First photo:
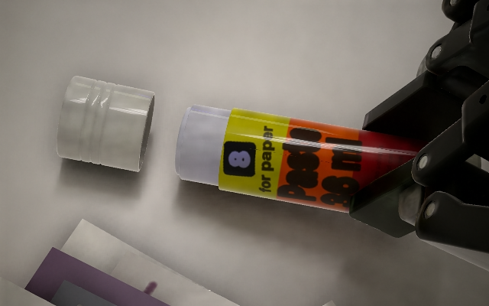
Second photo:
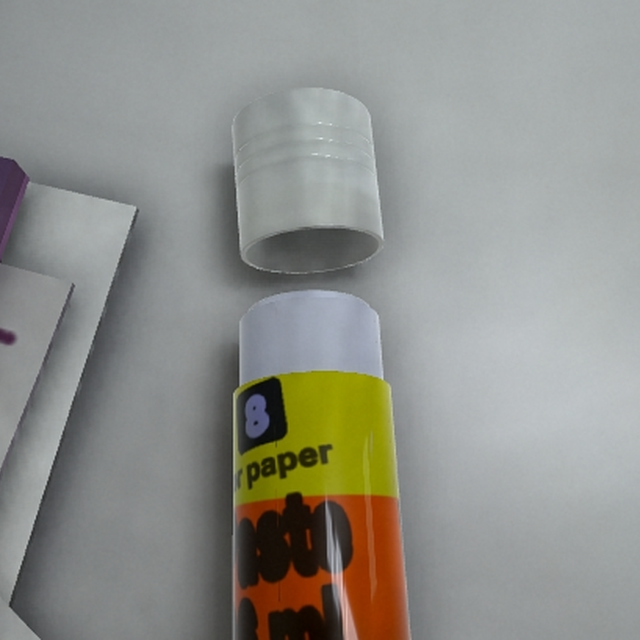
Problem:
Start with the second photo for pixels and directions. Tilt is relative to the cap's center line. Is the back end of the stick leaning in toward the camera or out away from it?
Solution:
toward
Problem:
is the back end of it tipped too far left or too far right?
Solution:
left
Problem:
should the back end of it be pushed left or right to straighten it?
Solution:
right
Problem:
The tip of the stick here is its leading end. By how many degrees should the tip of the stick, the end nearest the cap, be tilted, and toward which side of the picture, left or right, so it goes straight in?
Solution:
2° to the left
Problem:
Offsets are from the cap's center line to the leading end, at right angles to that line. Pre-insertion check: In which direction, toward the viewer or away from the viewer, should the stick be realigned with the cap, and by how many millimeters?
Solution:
Away from the viewer, 2.0 mm
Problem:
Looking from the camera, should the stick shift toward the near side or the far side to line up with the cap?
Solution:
Far side
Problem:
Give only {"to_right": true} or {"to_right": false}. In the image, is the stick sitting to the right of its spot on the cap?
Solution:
{"to_right": false}
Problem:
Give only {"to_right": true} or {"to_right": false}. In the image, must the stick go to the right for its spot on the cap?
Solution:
{"to_right": true}
